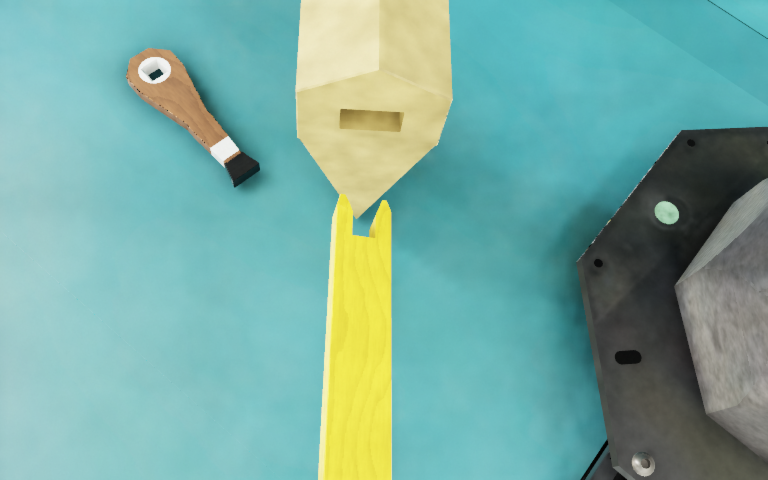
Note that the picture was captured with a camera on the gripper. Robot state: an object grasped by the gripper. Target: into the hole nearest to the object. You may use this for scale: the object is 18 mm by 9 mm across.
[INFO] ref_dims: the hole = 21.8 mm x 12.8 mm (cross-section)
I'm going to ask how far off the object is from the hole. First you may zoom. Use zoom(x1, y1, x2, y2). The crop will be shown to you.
zoom(150, 60, 570, 480)
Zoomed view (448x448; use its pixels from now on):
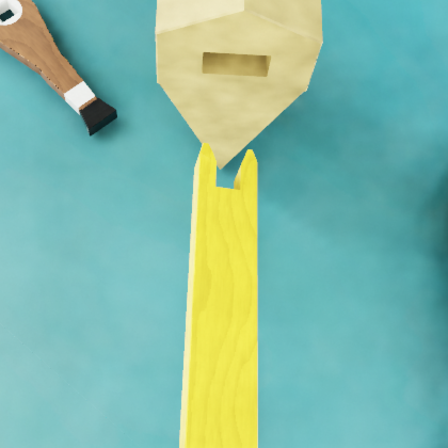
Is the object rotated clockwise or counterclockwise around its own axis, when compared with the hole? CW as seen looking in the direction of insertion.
Clockwise
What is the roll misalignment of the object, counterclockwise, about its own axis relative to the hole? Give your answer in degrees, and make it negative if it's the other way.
-8
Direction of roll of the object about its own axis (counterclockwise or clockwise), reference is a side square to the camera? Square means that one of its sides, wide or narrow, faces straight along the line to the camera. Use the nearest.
Clockwise
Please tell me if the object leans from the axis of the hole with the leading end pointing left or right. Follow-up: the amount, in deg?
0°
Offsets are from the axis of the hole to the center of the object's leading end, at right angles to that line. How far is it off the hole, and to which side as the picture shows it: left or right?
2.8 mm to the left
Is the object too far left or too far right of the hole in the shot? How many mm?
Left, 2.8 mm
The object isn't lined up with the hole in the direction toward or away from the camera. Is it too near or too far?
Too far
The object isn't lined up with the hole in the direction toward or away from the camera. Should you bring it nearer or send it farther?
Nearer
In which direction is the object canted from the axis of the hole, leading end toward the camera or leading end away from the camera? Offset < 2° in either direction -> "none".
Away
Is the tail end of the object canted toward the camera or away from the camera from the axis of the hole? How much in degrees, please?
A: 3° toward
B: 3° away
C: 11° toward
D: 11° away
C
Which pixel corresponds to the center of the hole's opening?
(235, 64)
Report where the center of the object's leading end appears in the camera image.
(225, 151)
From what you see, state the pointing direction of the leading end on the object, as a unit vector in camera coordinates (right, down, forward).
[0.00, -0.84, 0.55]
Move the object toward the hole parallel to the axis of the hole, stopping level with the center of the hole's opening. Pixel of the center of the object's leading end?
(227, 68)
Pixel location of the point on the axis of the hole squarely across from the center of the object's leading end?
(234, 148)
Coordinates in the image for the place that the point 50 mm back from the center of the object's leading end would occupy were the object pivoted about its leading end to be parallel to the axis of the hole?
(223, 309)
